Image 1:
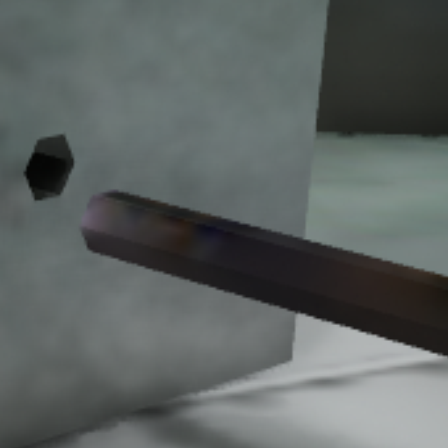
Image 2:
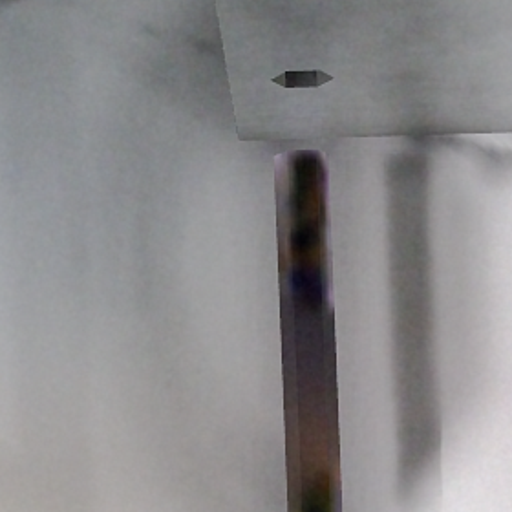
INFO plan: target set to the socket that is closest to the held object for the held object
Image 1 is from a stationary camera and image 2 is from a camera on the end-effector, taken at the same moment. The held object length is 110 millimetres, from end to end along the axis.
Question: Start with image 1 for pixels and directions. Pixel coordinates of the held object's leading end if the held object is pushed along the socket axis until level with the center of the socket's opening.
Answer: (45, 204)
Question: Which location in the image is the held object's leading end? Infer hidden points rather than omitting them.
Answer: (101, 220)
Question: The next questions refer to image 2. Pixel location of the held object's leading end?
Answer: (300, 154)
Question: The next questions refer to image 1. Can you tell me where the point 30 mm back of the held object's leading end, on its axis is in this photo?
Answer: (411, 306)
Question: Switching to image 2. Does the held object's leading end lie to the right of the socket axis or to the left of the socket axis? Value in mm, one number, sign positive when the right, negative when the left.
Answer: -0.4
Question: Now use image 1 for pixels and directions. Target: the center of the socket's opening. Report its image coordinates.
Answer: (49, 167)
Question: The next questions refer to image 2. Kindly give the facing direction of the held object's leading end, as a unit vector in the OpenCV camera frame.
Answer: [-0.04, -1.00, 0.00]
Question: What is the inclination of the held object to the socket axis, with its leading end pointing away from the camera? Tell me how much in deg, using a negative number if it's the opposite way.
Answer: 0
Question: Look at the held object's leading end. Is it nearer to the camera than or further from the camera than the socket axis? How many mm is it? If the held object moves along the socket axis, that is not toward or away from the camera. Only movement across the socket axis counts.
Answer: Further, 3.2 mm
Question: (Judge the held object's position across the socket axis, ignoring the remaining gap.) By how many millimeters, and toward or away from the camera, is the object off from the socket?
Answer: 3.2 mm away from the camera.
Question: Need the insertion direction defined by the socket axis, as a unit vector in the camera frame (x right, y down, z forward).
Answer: [-0.03, -1.00, -0.01]
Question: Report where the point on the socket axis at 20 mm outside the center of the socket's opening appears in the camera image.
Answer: (309, 289)
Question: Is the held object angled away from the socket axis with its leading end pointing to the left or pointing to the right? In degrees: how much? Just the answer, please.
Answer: 0 deg
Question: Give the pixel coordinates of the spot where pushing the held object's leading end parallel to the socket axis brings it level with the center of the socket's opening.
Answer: (298, 88)
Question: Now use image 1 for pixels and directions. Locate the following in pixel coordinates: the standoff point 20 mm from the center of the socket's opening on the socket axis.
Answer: (233, 216)
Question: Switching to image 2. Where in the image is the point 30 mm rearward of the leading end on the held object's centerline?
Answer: (312, 458)
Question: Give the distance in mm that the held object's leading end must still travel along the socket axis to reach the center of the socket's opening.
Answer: 6.5 mm
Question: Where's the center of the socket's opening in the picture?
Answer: (302, 79)
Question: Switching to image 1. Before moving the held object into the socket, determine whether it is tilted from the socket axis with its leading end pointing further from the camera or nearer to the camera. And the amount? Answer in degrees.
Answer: 0 deg
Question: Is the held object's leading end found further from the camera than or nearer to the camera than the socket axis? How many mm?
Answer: Further, 0.9 mm
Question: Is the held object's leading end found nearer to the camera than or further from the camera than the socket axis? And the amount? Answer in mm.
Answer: Further, 0.9 mm
